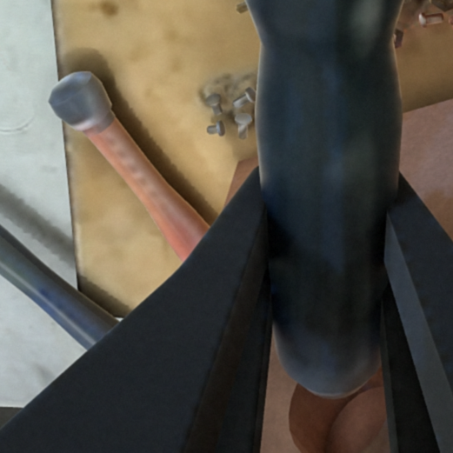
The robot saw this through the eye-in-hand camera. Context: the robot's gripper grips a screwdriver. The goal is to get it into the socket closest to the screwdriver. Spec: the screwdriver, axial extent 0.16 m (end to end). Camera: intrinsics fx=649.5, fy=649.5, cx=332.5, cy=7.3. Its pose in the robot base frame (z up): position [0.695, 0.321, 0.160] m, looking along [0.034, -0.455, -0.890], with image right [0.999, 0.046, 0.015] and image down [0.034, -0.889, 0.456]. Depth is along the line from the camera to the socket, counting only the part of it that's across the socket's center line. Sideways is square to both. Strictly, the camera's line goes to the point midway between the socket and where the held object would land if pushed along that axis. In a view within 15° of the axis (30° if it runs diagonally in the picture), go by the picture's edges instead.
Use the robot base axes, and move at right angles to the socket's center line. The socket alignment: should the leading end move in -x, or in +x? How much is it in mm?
-x, 3 mm
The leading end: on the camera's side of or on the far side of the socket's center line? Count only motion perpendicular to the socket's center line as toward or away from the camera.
camera's side
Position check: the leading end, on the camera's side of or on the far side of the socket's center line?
camera's side
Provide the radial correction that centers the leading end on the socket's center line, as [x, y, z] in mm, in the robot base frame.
[-3.0, -1.6, -0.2]
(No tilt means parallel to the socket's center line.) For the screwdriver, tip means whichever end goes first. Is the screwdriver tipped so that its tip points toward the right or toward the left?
Its tip points toward the left.
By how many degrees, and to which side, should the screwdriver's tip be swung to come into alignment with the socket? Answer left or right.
21 degrees, right
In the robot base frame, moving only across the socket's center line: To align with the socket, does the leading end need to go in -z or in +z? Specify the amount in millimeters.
0 mm
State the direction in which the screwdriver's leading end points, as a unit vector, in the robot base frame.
[0.06, -1.00, 0.02]
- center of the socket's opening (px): [340, 398]
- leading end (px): [333, 361]
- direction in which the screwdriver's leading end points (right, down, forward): [0.01, 0.90, 0.44]
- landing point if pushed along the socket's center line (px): [357, 394]
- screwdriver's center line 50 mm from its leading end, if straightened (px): [182, 154]
